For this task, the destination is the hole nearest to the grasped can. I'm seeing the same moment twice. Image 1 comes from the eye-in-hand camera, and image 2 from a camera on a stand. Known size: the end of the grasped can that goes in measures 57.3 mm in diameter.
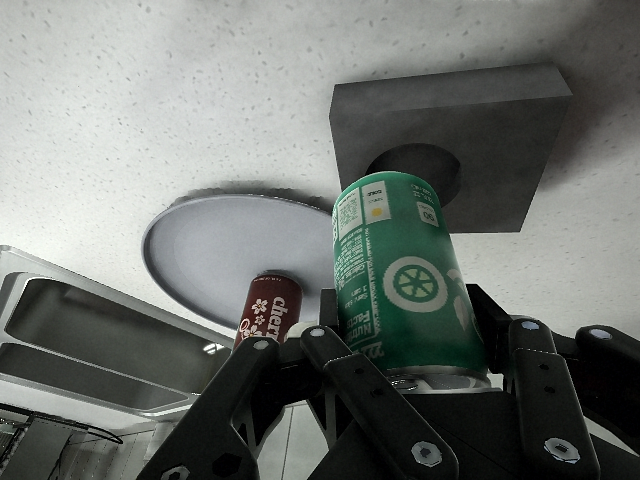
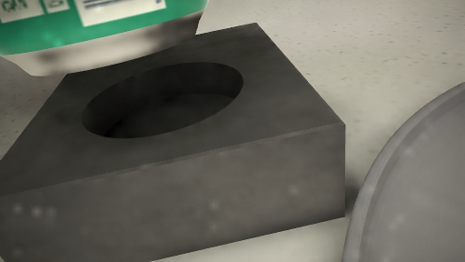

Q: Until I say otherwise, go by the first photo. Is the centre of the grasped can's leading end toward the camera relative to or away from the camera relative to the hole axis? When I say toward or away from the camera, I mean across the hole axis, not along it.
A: toward

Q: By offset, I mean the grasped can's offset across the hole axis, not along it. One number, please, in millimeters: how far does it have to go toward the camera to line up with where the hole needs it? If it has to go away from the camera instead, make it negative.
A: -6.8 mm

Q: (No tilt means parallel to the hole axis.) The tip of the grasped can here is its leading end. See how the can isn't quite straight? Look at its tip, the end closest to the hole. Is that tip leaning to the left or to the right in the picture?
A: Left

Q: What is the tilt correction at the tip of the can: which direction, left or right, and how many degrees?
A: Right, 7°

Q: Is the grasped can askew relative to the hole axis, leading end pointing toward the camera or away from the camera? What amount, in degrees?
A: away, 1°

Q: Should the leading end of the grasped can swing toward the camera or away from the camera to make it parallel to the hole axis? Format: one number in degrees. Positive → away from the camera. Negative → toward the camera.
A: -1

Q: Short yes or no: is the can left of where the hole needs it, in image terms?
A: Yes

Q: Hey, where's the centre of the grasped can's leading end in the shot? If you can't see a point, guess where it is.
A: (382, 203)

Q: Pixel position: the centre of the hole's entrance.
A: (412, 183)

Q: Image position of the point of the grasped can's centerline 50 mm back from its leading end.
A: (395, 276)

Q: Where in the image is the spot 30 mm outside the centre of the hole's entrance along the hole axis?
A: (414, 220)

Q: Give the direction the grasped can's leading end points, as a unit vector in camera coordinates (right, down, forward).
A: [0.00, -0.76, 0.65]

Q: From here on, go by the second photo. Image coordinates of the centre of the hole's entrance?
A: (163, 93)

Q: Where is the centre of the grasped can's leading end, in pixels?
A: (117, 51)

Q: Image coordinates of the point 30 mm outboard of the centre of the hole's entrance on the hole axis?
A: (138, 7)

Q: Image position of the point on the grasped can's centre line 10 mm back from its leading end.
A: (105, 14)

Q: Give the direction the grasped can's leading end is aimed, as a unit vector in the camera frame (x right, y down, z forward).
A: [0.19, 0.89, 0.41]

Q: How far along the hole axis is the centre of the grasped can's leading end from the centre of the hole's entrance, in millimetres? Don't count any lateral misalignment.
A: 22.5 mm

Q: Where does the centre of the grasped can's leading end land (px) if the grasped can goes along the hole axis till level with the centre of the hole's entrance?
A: (141, 119)

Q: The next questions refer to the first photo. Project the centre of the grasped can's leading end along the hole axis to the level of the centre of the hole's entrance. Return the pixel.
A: (383, 176)

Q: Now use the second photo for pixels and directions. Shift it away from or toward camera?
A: Away
